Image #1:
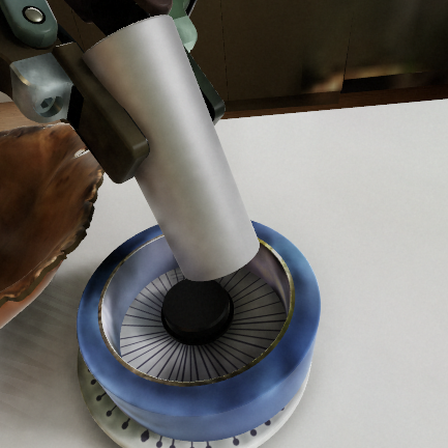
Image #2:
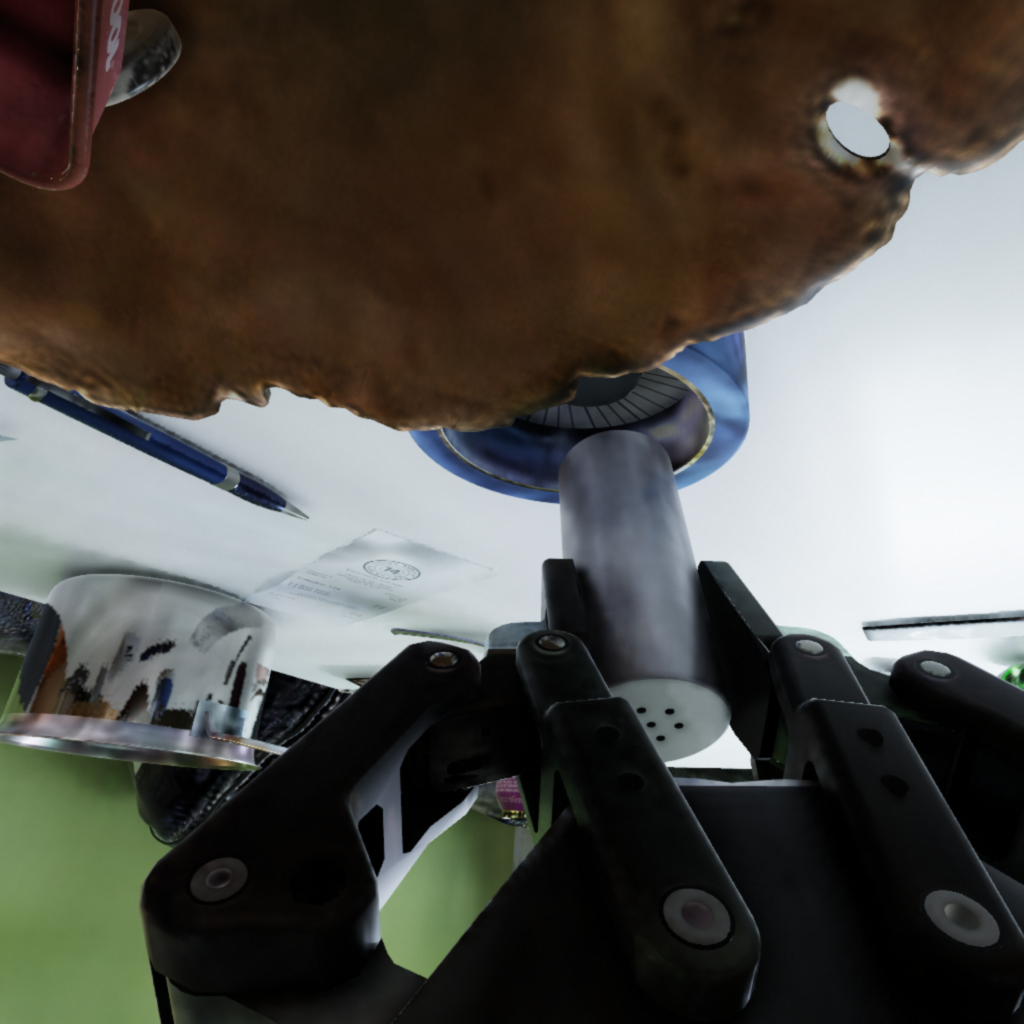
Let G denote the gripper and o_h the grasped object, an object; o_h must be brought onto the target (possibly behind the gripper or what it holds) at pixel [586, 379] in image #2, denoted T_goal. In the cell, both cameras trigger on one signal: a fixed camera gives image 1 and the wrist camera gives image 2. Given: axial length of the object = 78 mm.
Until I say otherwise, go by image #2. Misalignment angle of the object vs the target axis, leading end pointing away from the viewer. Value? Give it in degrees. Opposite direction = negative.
+23.6

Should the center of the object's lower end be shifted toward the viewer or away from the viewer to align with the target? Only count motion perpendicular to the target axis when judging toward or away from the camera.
toward

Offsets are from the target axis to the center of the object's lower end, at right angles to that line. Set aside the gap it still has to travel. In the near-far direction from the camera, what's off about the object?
It's too far from the camera.

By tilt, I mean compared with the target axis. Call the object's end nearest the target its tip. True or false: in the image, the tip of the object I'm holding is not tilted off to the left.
False

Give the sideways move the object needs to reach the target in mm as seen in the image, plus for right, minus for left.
-8.9 mm
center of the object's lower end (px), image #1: (220, 256)
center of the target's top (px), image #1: (194, 300)
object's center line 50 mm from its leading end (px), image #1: (164, 131)
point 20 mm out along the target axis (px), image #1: (187, 270)
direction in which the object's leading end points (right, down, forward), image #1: [0.40, 0.84, 0.35]
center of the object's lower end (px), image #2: (614, 476)
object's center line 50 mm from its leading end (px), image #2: (635, 614)
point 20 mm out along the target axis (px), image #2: (583, 441)
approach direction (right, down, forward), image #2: [0.08, -0.91, 0.41]
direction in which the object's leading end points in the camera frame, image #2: [0.02, -0.66, 0.75]
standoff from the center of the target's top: 25.0 mm
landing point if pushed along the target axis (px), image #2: (616, 400)
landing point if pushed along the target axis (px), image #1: (225, 296)
